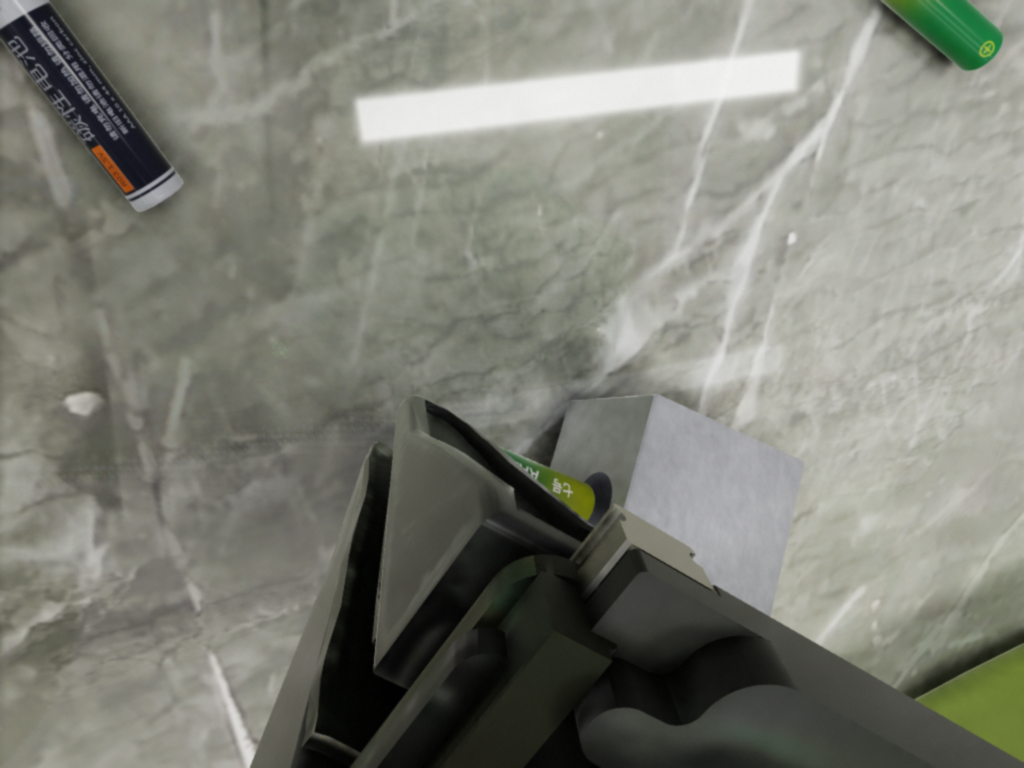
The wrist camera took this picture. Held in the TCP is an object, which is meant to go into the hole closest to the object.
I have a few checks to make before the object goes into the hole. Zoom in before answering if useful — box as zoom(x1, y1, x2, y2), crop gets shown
zoom(530, 430, 660, 560)
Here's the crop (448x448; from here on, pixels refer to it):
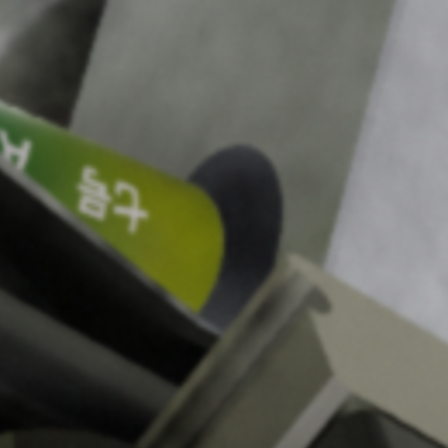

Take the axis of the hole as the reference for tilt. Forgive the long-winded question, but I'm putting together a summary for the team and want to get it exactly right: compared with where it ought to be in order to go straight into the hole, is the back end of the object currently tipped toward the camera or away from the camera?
Toward

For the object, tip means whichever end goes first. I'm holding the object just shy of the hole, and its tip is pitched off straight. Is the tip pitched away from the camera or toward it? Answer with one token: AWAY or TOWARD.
AWAY
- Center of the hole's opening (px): [214, 247]
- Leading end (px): [170, 262]
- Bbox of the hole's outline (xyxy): [150, 145, 282, 352]
